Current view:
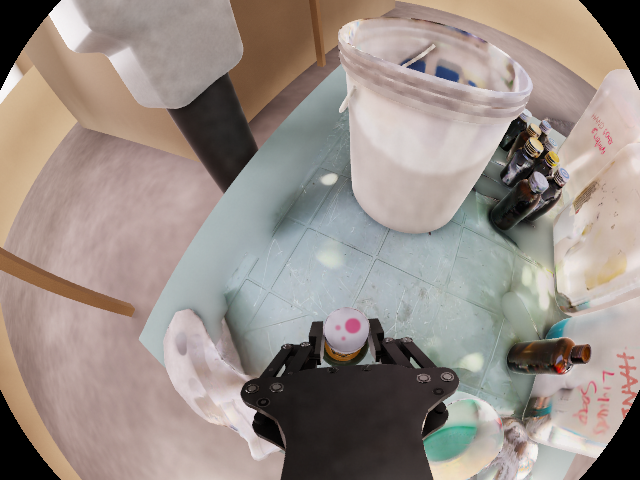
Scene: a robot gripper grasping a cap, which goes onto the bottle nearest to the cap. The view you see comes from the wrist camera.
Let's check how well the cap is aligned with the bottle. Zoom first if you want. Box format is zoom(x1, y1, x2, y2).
zoom(310, 290, 410, 390)
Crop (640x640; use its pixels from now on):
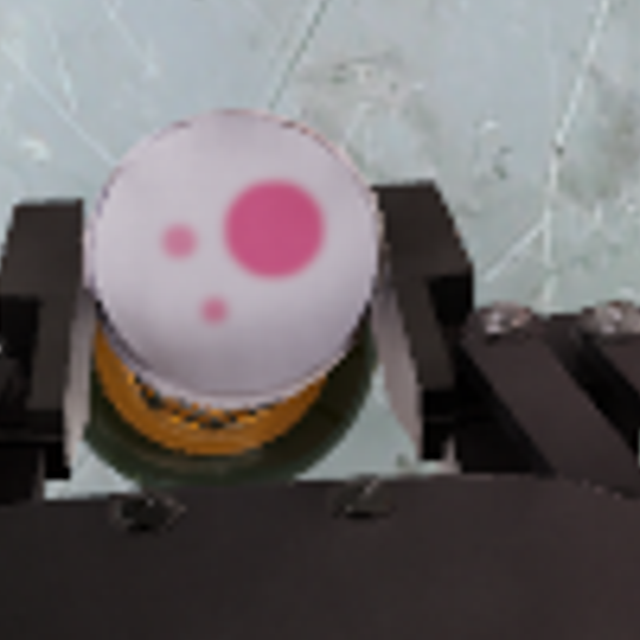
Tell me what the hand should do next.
Swing the cap's rear end 4° toward the bottom of the picture, pivoting on its leading end. Shift the cap 0.18 cm to the left and 0.75 cm toward the bottom of the picture. Then push it straight on.
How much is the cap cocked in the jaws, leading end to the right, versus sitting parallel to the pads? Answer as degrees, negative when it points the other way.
0
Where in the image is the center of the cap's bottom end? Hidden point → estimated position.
[229, 273]
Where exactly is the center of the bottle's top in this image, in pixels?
[213, 341]
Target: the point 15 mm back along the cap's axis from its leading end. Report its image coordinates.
[234, 257]
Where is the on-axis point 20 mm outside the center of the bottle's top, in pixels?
[213, 343]
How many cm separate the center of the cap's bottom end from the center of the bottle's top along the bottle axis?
Unclear when looking along the axis: about 3.40 to 5.50 cm. A side view would help.
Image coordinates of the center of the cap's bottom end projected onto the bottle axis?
[213, 344]
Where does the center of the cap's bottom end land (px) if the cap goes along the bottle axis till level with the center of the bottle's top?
[226, 283]
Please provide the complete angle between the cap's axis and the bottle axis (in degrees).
4°
